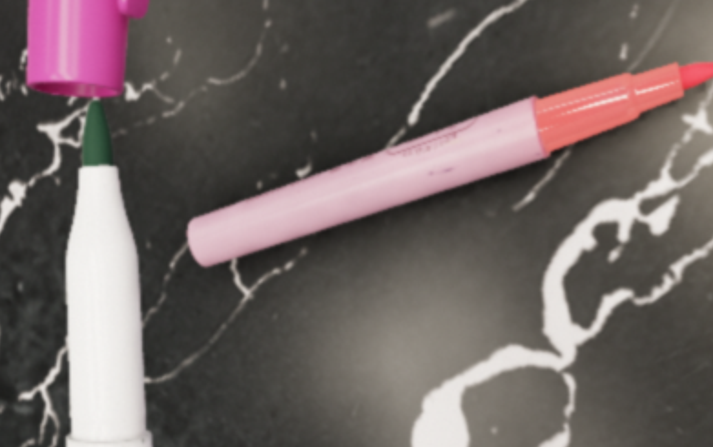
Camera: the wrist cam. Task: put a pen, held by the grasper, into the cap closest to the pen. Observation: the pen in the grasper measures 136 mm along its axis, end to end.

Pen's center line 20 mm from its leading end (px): (103, 291)
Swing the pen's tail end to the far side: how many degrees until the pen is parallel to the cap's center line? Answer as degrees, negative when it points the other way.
1.4
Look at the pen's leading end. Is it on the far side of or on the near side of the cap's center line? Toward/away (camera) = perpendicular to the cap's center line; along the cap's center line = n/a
Near side
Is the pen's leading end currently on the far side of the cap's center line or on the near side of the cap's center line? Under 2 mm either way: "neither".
Near side
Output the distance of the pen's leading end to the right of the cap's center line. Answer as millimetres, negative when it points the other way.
2
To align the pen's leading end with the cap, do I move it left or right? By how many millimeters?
2 mm left
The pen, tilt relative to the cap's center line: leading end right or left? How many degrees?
5.6° left
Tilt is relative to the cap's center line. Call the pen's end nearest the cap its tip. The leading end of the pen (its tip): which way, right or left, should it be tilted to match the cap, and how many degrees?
Right, 5.6°
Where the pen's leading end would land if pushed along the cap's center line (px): (96, 83)
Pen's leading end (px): (95, 100)
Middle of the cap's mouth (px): (75, 89)
